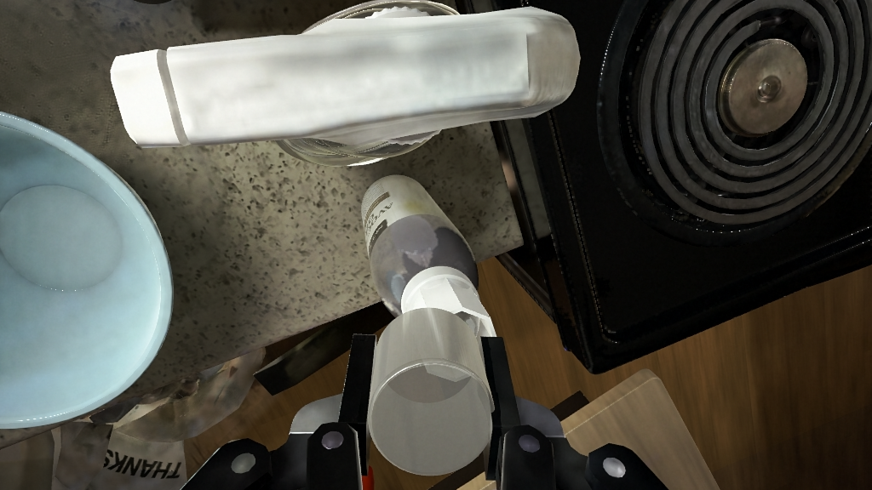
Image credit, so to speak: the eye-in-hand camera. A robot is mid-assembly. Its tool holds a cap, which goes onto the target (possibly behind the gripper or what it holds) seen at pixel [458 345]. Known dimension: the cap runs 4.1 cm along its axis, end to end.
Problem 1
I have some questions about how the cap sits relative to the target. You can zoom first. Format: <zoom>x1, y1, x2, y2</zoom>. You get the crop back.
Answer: <zoom>320, 260, 550, 490</zoom>
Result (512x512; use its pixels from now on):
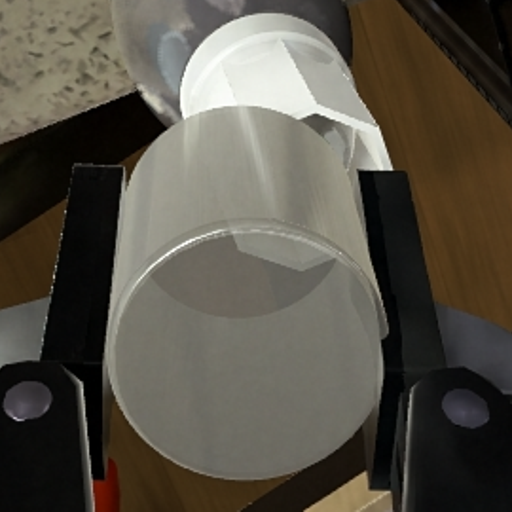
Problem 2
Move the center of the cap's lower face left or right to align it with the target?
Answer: right
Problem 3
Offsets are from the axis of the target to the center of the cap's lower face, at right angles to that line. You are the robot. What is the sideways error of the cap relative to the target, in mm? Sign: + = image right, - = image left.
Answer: -12 mm
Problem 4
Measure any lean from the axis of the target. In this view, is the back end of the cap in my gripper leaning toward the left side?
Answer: Yes
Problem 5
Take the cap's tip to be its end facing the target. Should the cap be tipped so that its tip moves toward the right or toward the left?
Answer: Its tip should move toward the left.
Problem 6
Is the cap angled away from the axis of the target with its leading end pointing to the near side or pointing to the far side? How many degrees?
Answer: 10 degrees to the far side
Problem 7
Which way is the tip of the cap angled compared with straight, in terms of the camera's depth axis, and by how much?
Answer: Away from the camera, 10°
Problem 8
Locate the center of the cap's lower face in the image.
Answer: [239, 216]
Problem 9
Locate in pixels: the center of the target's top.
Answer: [308, 190]
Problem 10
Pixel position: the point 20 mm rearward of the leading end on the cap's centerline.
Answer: [243, 275]
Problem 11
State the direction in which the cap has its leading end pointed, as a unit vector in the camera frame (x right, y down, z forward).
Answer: [-0.04, -0.18, 0.98]
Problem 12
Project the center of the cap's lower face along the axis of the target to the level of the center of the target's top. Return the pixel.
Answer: [233, 198]
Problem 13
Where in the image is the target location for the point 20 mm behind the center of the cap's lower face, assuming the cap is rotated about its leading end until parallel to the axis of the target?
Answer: [263, 292]
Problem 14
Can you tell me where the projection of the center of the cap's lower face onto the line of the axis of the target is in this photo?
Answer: [316, 207]
